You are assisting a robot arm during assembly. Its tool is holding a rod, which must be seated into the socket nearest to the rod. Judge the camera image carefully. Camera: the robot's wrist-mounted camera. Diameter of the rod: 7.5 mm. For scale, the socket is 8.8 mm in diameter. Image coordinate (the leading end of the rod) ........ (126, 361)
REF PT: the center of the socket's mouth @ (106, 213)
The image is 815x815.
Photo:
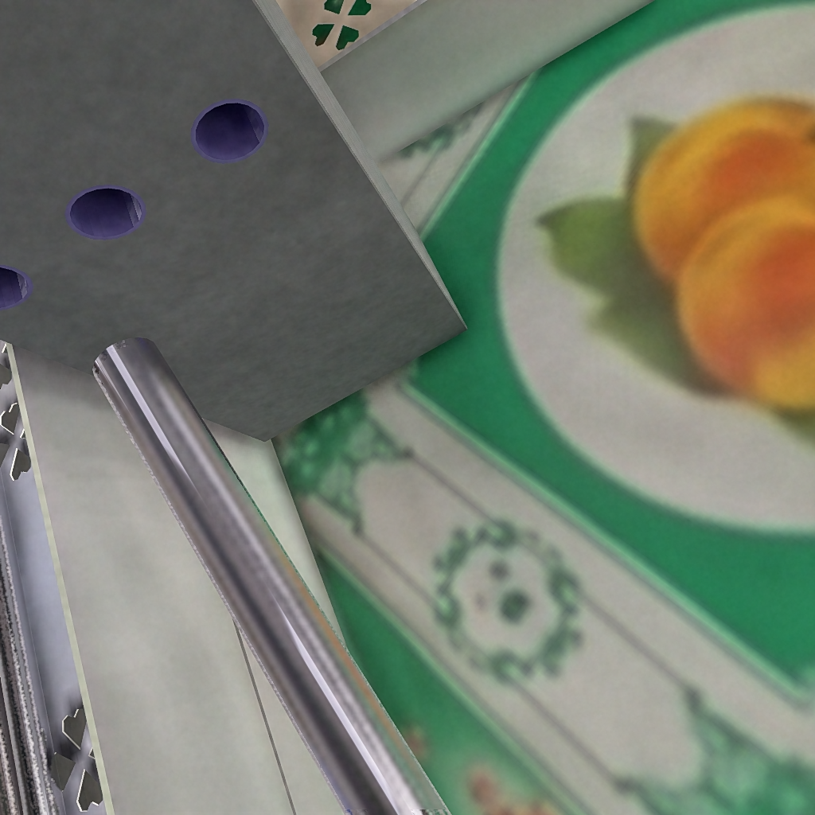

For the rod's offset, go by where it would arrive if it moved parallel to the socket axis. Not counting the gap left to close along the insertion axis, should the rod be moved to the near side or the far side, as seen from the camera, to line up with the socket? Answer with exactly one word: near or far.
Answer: far
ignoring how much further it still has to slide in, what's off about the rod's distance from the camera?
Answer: it's too close
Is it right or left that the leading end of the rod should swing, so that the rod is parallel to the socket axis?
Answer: Right
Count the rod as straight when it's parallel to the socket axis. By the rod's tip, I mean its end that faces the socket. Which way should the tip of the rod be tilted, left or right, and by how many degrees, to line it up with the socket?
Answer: Right, 11 degrees
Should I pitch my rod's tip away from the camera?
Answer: No.
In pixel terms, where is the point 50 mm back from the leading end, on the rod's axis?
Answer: (366, 761)
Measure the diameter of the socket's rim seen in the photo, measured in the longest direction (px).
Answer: 71 px
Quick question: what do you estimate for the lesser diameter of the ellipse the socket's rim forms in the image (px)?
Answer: 48 px
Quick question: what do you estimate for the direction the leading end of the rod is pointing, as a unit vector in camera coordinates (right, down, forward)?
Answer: [-0.58, -0.74, 0.35]
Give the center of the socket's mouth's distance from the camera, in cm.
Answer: 10.1 cm
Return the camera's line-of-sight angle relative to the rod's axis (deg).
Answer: 54°
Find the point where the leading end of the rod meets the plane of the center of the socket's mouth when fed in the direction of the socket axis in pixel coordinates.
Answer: (79, 202)
